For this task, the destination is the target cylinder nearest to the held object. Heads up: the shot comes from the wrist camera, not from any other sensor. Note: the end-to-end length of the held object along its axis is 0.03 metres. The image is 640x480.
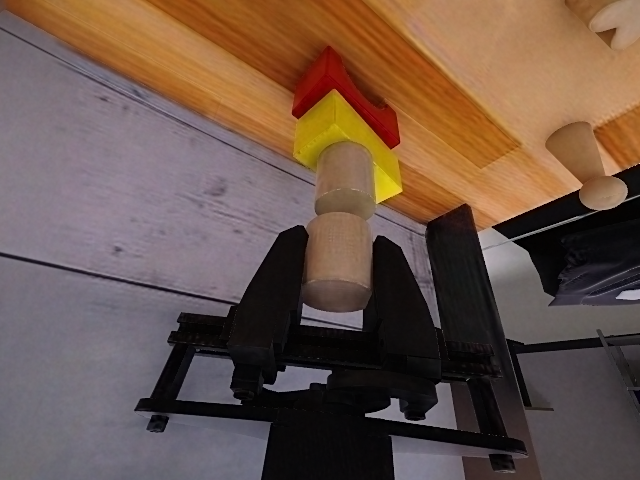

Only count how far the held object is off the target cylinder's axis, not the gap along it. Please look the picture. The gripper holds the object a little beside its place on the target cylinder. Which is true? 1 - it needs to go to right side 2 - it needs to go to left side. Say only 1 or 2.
1

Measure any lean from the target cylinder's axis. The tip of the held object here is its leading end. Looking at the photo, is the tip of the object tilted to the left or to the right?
To the right.

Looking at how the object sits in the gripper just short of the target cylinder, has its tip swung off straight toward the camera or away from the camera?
Its tip has swung 6° away from the camera.

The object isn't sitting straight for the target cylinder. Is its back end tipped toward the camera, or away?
Toward
